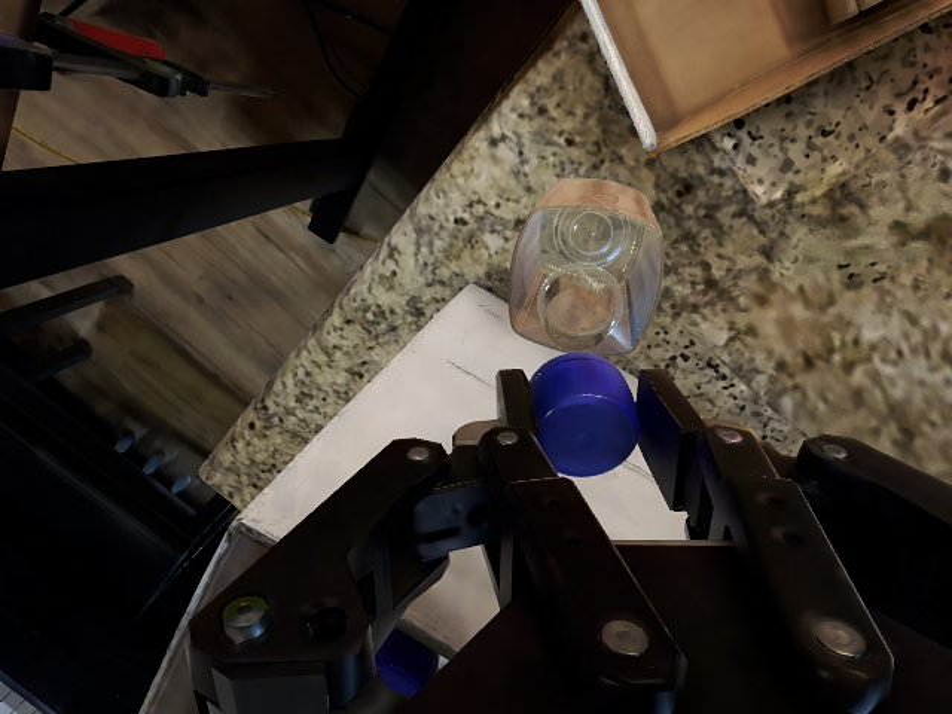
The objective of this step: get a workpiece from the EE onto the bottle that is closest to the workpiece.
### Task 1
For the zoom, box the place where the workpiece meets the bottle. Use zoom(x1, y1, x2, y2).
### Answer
zoom(440, 270, 660, 490)
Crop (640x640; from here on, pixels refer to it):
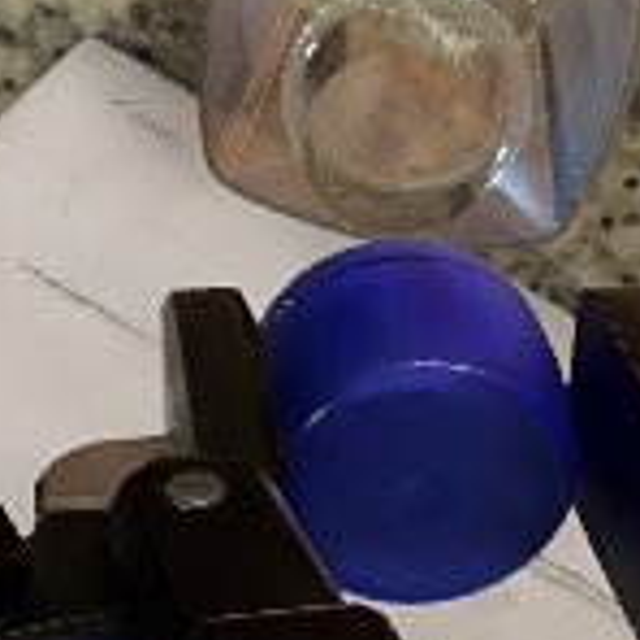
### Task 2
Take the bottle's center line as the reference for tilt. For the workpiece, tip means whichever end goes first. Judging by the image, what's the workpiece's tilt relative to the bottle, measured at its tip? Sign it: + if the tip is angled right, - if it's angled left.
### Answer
-12°
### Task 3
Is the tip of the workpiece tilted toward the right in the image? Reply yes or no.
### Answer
no
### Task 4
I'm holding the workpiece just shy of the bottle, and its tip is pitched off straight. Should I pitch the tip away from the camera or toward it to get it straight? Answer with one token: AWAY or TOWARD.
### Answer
AWAY
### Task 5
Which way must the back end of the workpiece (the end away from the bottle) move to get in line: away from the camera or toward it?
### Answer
Toward it
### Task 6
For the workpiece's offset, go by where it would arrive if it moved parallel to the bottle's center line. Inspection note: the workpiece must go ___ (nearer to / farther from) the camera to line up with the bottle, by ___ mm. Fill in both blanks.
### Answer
Nearer to, 10.6 mm
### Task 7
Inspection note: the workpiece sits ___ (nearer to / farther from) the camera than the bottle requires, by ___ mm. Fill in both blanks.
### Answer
Farther from, 10.6 mm
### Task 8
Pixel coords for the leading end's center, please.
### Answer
[391, 360]
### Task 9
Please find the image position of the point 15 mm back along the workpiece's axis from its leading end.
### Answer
[413, 450]
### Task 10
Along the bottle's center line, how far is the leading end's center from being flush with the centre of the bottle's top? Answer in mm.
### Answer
37.0 mm
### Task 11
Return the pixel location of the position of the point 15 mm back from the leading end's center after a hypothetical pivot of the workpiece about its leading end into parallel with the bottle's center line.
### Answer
[383, 427]
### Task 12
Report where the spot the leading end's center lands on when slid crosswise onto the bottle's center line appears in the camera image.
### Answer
[380, 261]
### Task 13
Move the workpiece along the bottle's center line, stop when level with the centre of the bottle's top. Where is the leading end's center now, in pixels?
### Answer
[407, 231]
